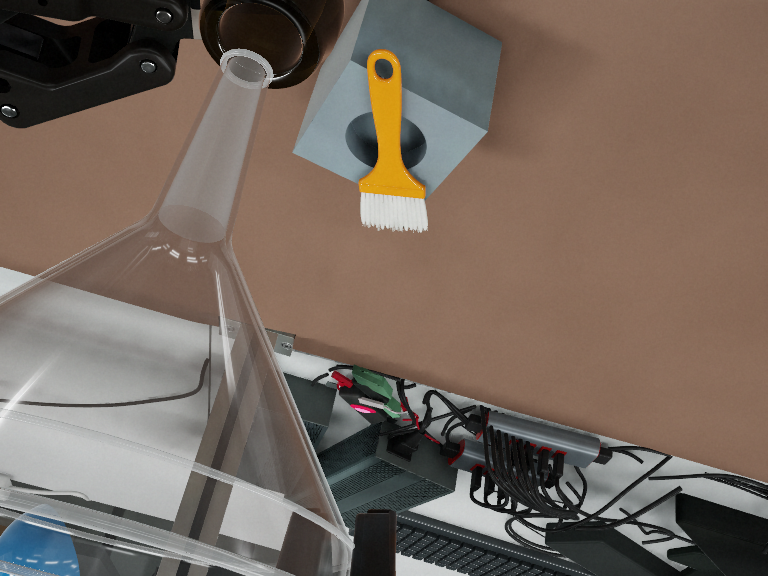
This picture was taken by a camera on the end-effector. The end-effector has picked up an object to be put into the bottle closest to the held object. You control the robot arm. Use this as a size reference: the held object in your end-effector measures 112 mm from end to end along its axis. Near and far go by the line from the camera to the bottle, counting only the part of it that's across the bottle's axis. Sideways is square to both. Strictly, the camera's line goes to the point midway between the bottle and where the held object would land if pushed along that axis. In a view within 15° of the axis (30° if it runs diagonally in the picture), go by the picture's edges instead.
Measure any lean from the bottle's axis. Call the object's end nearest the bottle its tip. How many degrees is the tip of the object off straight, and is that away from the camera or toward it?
7°, toward the camera

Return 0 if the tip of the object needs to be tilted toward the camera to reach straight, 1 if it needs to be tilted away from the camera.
1

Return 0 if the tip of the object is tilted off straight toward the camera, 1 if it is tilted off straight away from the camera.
0

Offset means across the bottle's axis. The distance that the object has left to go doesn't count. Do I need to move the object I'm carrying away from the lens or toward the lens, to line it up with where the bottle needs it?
I need to move it toward the lens.

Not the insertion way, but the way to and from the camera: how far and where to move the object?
3.1 mm closer to the camera
